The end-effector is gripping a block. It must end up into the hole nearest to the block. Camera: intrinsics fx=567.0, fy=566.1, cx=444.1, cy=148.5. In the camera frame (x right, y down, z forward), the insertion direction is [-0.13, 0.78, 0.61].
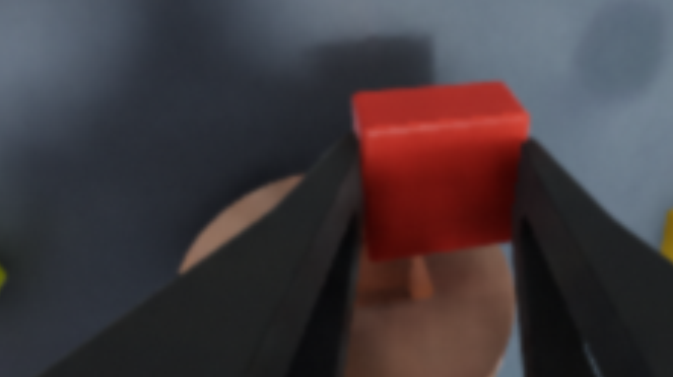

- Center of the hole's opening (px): (353, 274)
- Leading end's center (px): (435, 230)
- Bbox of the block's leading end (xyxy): [358, 200, 516, 266]
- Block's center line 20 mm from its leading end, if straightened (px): (448, 156)
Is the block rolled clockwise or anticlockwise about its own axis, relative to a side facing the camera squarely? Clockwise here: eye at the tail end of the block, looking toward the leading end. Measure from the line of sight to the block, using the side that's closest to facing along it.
Anticlockwise
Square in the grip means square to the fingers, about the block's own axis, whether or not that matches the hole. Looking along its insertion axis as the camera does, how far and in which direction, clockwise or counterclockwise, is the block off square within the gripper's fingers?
It's 14° counterclockwise off square in the fingers.
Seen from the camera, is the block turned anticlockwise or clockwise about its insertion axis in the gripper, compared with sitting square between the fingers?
Anticlockwise
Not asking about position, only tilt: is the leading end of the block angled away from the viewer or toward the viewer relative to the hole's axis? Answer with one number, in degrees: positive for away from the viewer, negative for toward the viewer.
-6
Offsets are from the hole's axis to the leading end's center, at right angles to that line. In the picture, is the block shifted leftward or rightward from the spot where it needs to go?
It's shifted rightward.
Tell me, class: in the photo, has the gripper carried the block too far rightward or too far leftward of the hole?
It has carried it too far rightward.
